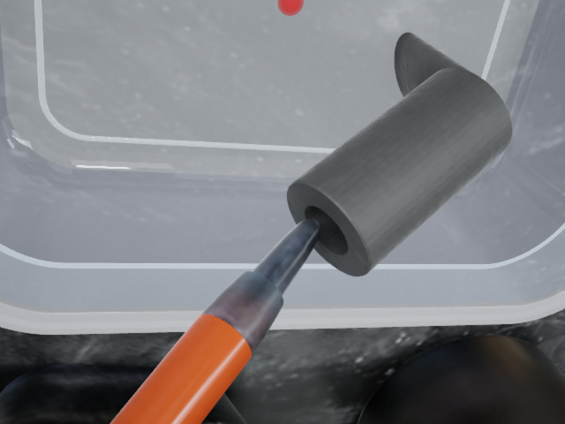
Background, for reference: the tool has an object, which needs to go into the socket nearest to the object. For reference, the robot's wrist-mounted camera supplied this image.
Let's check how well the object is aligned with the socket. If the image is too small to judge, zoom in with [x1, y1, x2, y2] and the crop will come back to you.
[100, 104, 420, 424]
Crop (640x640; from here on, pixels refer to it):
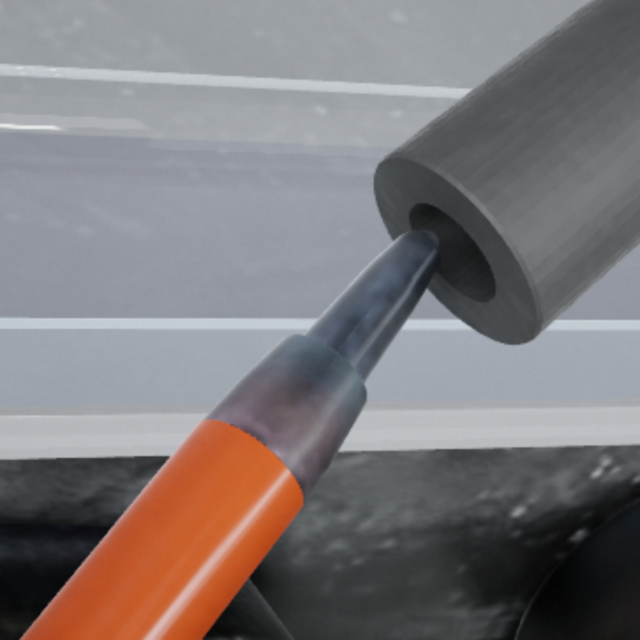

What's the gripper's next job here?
Swing the object's back end 10.3 degrees toward the top of the picture and 13.5 degrees further from the camera, pivoting on its leading end. Shift the object 3.1 mm toward the bottom of the picture and 1.5 mm further from the camera. Then push it straight in.

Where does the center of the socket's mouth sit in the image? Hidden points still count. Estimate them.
[451, 253]

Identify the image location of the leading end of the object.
[430, 236]

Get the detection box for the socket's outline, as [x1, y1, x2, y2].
[409, 202, 495, 302]

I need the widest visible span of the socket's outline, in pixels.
122 px

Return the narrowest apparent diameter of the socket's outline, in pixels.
48 px

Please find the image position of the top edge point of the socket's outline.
[412, 205]

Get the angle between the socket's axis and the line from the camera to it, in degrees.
66.9 degrees

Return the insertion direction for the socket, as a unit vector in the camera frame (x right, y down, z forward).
[0.73, -0.58, 0.36]

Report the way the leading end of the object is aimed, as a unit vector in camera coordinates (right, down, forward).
[0.53, -0.63, 0.57]

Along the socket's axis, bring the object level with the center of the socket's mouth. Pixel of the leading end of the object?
[438, 230]
